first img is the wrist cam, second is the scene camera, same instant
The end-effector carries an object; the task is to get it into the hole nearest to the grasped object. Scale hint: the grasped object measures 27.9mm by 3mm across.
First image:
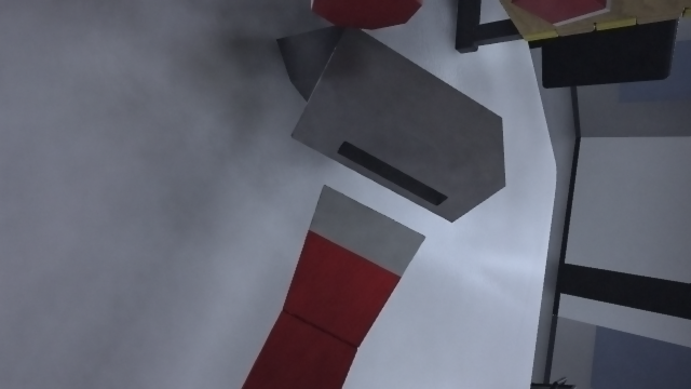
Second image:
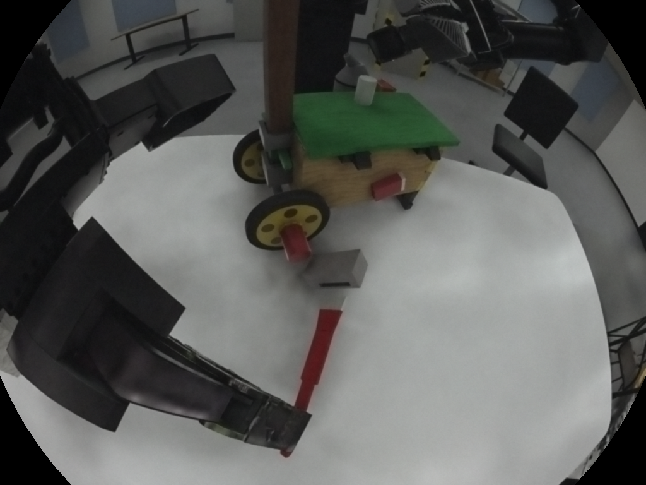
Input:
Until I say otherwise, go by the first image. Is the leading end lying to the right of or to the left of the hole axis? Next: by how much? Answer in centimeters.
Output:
left, 0.3 cm

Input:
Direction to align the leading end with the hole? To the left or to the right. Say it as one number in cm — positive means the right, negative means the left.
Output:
+0.3

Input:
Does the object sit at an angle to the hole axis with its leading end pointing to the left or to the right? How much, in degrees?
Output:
right, 11 degrees

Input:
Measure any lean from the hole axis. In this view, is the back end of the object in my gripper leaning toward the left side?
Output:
Yes

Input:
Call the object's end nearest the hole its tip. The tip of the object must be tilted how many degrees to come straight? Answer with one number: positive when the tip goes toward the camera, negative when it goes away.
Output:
-13°

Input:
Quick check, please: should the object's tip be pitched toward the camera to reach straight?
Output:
No

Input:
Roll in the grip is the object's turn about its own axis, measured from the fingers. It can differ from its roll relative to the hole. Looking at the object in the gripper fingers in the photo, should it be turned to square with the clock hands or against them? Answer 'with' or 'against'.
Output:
with

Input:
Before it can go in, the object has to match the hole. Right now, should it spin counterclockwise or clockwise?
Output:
clockwise

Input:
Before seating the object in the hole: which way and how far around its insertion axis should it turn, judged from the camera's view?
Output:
clockwise 10°

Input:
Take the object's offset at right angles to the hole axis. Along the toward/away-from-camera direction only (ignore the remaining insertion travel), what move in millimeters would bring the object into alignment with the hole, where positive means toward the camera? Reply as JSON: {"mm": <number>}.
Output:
{"mm": 6}
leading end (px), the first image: [373, 211]
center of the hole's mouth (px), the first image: [393, 175]
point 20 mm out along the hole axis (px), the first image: [379, 242]
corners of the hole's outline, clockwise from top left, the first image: [344, 140], [448, 197], [437, 206], [336, 152]
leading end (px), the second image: [334, 296]
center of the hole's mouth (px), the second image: [334, 284]
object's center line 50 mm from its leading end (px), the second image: [317, 354]
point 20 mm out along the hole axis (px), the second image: [325, 303]
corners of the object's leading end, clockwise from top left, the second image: [321, 296], [346, 296], [348, 297], [324, 297]
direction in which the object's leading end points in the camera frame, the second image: [0.28, -0.84, 0.46]
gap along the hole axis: 0.7 cm
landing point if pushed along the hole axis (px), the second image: [337, 290]
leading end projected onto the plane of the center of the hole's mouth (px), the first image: [379, 189]
